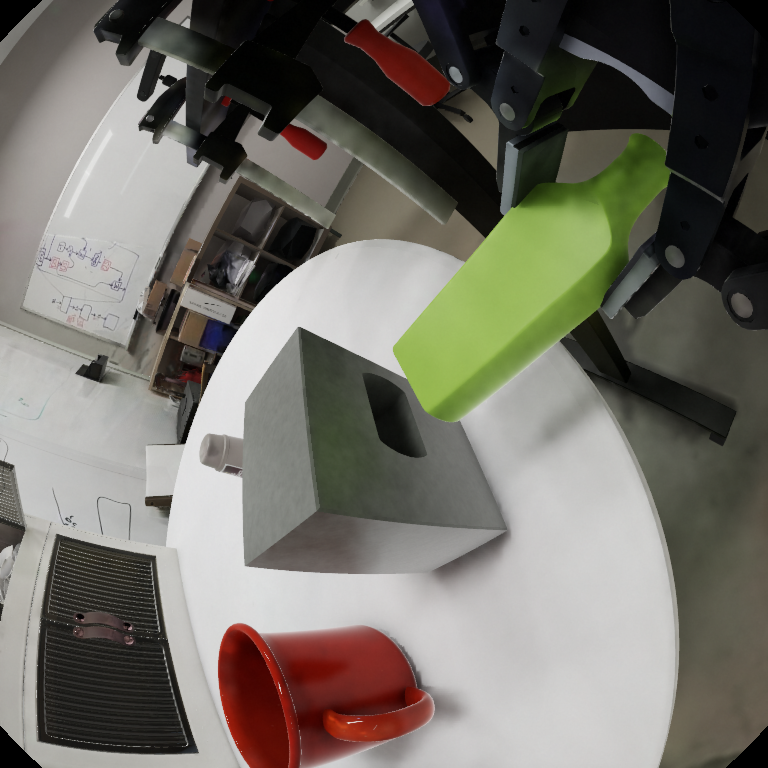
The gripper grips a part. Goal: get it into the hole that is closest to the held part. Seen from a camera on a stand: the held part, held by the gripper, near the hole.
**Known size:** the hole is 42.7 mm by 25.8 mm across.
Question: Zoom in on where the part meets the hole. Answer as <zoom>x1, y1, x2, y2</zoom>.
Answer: <zoom>320, 30, 760, 470</zoom>
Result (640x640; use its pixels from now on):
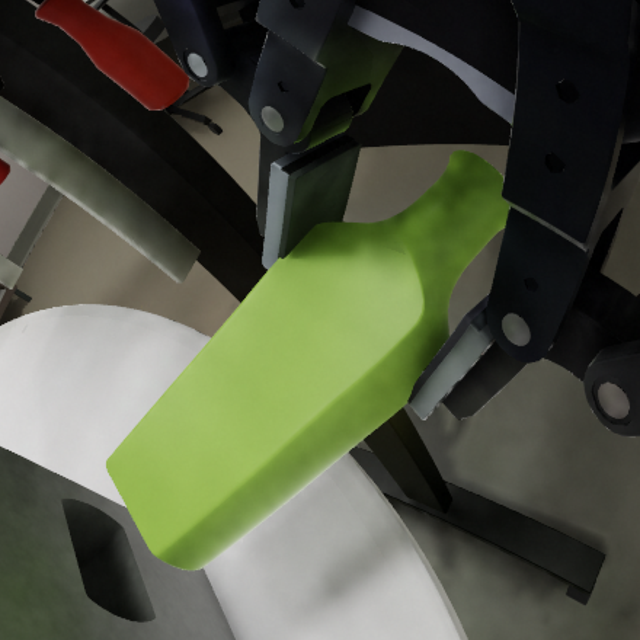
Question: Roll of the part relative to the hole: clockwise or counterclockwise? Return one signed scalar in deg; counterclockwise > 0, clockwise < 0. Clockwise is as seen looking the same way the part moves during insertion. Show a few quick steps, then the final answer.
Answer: Across its leading end, its midline runs from (125, 461) to (188, 573)
Matched to the hole, that would run from (136, 466) to (176, 570)
So it's rolled about 14° counterclockwise
Answer: 14
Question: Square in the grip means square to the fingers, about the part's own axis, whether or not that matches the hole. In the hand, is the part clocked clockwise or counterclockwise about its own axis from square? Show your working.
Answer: Across its leading end, its midline runs from (125, 461) to (188, 573)
Square in the fingers, that would run from (113, 459) to (199, 570)
So it's rolled about 17° clockwise
Answer: clockwise
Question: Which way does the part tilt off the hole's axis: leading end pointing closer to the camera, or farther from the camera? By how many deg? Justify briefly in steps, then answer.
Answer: If it were straight, the part would be seen about 69° from end-on
It's seen about 65° from end-on
Its tail end leans 69 - 65 = 4° closer to the camera, so its leading end points farther from the camera
Answer: farther, 4 deg
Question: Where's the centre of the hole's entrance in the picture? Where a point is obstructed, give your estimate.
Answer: (107, 557)
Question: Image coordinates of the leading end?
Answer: (155, 513)
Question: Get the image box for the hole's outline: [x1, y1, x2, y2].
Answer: [61, 498, 154, 622]
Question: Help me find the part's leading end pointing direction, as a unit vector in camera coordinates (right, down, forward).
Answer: [-0.61, 0.62, 0.50]
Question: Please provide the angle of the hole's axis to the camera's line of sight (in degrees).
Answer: 62 deg
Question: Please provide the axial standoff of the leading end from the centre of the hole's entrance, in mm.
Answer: 19.5 mm
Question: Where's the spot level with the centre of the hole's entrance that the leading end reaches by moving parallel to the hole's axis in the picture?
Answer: (107, 558)
